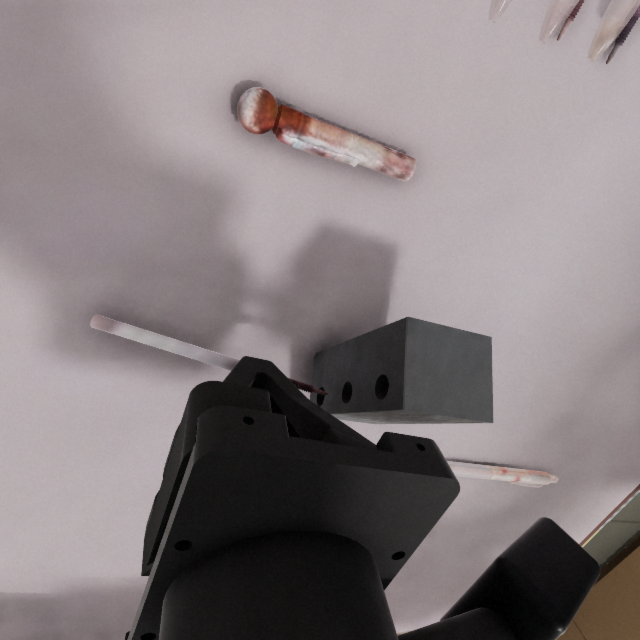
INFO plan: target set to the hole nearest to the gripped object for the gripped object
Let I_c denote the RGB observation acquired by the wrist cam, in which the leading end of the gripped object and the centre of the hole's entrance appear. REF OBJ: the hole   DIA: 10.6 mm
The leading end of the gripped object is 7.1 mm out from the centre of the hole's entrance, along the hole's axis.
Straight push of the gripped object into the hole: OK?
No. Tilt the gripped object's back end 8° down in the image and 10° towards the camera, pivoting on its leading end. Shift the gripped object 2 mm up in the image and 6 mm towards the camera. Then guide it straight in.
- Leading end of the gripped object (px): (327, 394)
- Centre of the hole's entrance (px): (346, 392)
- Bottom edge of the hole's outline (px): (345, 403)
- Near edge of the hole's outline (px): (352, 393)
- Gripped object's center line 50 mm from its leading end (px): (226, 362)
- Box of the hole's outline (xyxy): [341, 381, 352, 403]
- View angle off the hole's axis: 63°
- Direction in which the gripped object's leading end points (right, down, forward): [0.93, 0.32, 0.18]
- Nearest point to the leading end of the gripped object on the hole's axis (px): (333, 390)
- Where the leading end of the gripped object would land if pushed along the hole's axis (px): (340, 396)
